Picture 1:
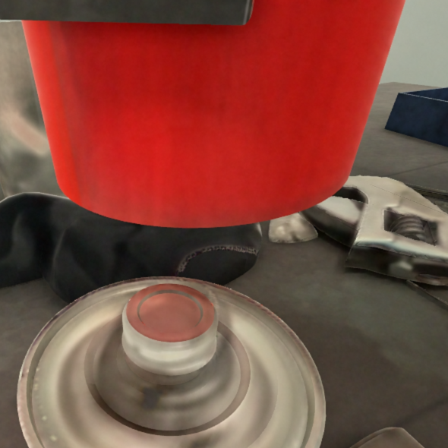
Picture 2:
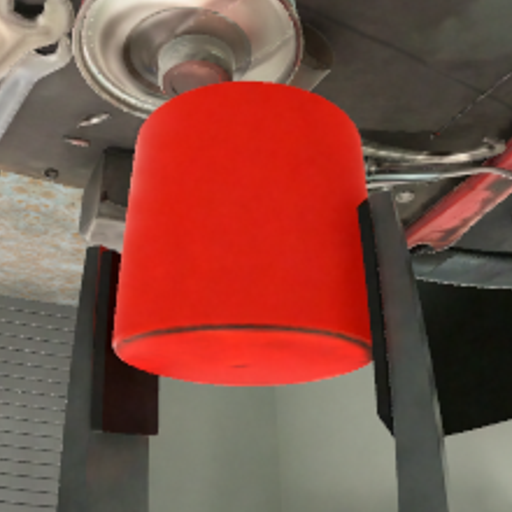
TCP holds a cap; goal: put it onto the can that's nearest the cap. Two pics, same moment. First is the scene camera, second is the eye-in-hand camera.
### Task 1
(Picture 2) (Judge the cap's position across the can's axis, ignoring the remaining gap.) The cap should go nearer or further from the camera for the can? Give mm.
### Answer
Further, 4.8 mm.
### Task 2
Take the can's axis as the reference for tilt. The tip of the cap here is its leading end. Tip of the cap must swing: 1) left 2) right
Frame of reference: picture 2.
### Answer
1
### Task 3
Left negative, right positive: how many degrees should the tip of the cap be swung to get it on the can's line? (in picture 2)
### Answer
-3°
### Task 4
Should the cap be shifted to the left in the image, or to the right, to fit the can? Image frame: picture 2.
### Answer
It should be shifted to the left.
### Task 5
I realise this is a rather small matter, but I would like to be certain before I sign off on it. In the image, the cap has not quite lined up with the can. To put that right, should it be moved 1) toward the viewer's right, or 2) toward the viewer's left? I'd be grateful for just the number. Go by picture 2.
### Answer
2
